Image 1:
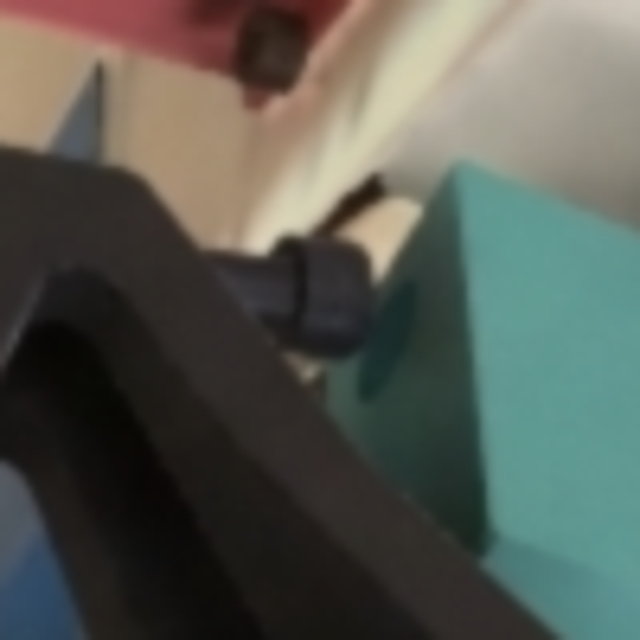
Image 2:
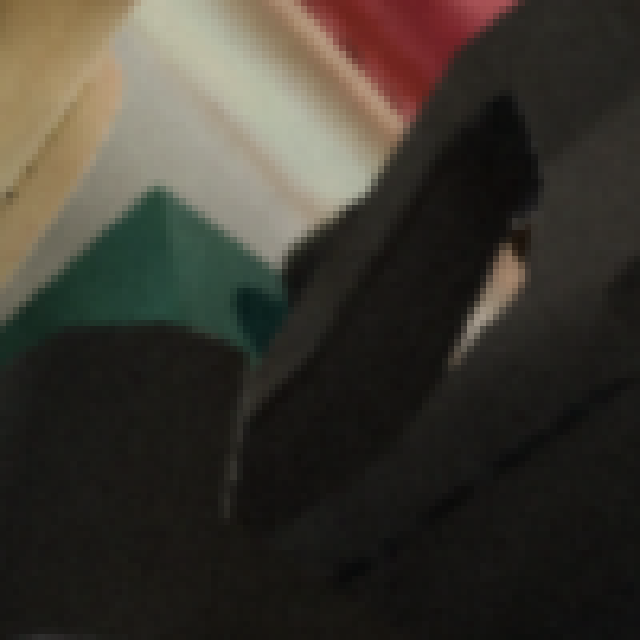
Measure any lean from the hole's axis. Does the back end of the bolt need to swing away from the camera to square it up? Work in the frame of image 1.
Yes
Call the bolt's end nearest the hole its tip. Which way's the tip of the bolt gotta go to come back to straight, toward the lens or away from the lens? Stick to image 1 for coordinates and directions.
Toward
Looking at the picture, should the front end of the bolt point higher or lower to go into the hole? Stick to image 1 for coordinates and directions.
lower
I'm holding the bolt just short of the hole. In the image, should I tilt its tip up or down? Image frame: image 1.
Down
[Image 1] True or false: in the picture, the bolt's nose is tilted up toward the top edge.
True
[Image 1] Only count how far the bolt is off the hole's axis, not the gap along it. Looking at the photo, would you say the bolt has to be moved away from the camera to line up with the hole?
No
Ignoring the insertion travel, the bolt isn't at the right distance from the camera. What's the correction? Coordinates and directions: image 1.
Bring it closer to the camera.
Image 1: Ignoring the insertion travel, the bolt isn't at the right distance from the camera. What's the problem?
It's too far from the camera.
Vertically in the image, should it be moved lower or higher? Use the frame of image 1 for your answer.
Lower
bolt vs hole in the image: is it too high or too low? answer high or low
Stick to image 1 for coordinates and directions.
high
